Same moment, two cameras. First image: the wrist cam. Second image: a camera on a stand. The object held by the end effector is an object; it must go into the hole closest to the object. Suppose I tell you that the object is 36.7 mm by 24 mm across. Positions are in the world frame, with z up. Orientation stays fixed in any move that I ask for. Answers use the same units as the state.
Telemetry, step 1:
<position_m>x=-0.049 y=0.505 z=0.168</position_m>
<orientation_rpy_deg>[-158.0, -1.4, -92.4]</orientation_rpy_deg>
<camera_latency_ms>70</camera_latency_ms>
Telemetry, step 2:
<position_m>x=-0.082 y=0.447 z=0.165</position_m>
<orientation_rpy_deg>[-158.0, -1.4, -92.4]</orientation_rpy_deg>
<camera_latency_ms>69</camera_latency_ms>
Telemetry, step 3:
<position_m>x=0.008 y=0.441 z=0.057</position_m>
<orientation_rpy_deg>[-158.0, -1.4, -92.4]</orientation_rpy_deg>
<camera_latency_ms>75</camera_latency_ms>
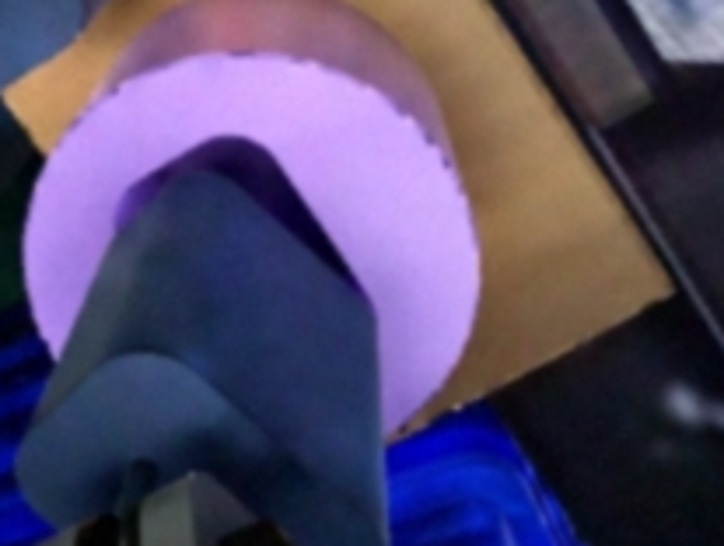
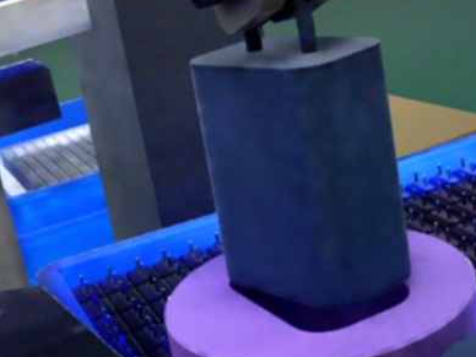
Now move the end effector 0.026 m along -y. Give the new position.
x=0.008 y=0.415 z=0.057
